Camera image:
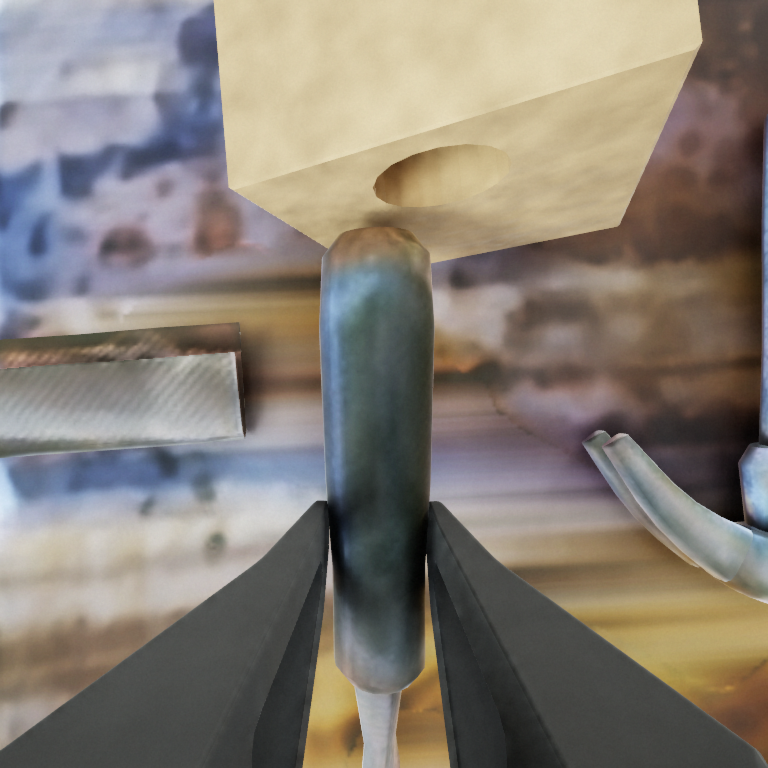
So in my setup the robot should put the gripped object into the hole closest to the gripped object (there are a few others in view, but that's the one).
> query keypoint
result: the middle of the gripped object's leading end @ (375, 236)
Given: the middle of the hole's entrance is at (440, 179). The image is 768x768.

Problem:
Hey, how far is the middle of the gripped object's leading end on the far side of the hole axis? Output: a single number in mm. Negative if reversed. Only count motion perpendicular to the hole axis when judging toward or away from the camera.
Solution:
+11.0
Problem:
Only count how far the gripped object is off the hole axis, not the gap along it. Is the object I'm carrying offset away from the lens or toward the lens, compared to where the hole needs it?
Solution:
It's offset away from the lens.
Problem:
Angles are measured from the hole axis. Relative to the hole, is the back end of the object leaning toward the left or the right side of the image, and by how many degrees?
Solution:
Toward the left side, 5 degrees
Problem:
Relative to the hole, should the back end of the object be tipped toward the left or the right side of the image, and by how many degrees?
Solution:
Toward the right side, 5 degrees
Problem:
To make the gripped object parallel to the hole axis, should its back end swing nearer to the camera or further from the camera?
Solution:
Nearer
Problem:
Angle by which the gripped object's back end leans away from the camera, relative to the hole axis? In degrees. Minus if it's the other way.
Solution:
+5
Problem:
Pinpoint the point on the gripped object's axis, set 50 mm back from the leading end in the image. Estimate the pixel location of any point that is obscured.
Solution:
(377, 440)
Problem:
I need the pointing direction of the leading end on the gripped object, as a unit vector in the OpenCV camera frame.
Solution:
[-0.01, -1.00, -0.06]
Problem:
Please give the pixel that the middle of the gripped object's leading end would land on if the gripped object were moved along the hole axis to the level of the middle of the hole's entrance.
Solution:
(373, 210)
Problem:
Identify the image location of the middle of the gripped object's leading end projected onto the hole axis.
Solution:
(443, 209)
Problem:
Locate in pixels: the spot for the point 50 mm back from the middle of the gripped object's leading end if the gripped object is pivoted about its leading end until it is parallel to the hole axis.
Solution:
(394, 442)
